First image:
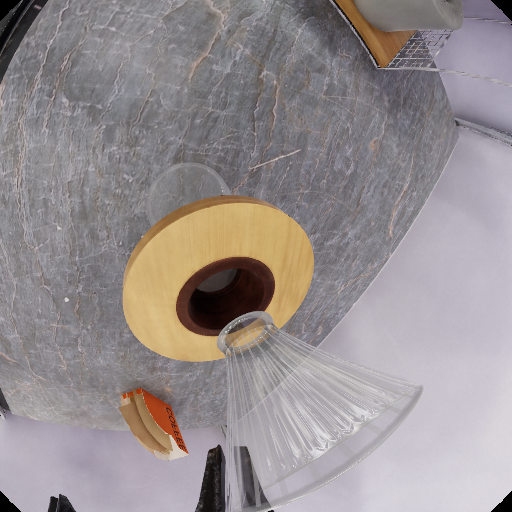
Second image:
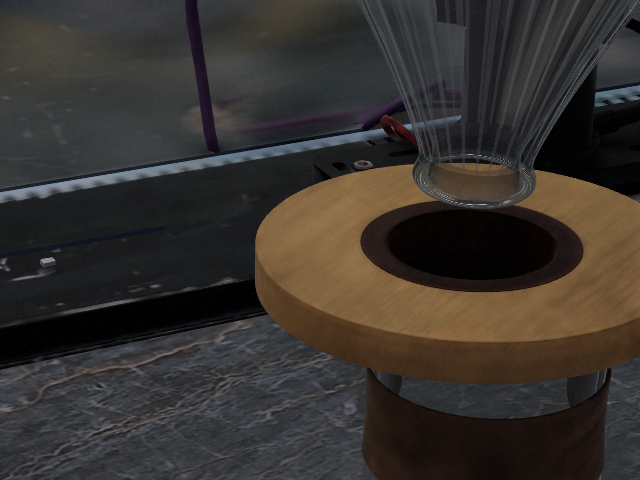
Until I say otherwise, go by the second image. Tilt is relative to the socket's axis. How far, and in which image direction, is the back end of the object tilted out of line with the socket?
2.6° to the right

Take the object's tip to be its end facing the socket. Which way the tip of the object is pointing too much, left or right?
It points too much to the left.

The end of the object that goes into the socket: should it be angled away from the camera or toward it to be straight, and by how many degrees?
Toward the camera, 4.7°

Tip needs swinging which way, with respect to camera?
Toward the camera.

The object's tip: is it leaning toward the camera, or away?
away

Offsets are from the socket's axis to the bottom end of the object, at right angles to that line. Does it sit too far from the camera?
No.

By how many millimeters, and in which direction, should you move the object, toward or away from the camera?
5 mm away from the camera

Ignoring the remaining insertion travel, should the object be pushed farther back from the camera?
Yes.
